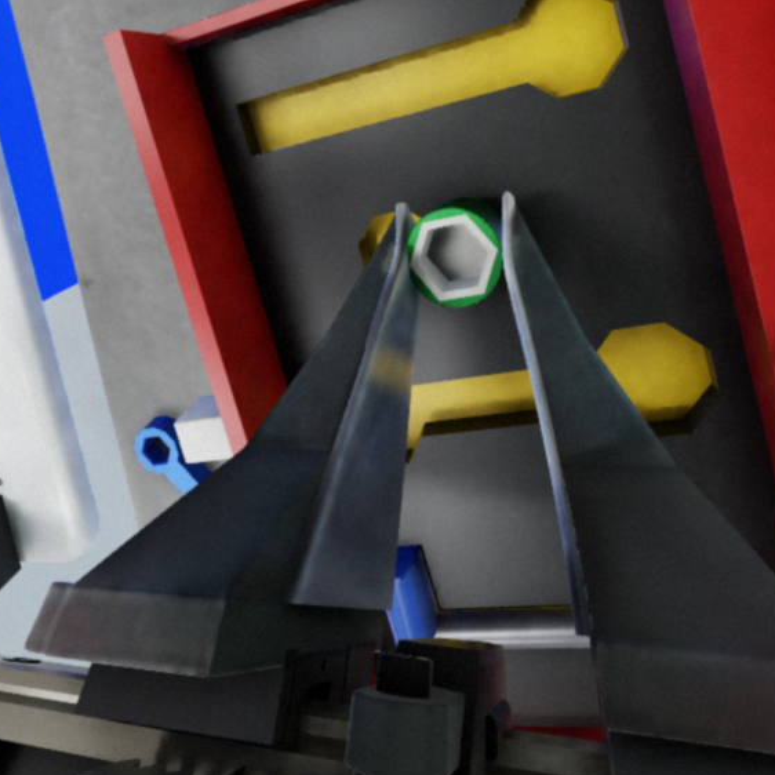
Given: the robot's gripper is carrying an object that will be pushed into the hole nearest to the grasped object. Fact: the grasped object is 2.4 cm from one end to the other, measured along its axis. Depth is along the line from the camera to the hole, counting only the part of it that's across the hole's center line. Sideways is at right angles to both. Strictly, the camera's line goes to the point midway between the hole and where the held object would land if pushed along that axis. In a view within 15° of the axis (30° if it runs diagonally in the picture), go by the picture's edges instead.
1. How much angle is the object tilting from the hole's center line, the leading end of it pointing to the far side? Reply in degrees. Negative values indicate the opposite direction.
7.3
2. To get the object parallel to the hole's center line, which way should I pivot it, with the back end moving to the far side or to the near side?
far side
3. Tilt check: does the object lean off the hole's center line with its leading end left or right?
right
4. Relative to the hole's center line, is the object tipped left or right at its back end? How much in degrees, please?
5.2° left
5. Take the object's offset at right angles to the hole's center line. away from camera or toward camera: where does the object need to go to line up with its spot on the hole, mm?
away from camera, 14 mm
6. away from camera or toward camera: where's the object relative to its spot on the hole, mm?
toward camera, 14 mm
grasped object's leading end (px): (466, 237)
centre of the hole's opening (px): (401, 253)
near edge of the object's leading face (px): (483, 201)
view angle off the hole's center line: 24.8°
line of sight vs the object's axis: 12.6°
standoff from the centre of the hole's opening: 4 mm
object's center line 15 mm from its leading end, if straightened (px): (460, 258)
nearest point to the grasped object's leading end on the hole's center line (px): (398, 257)
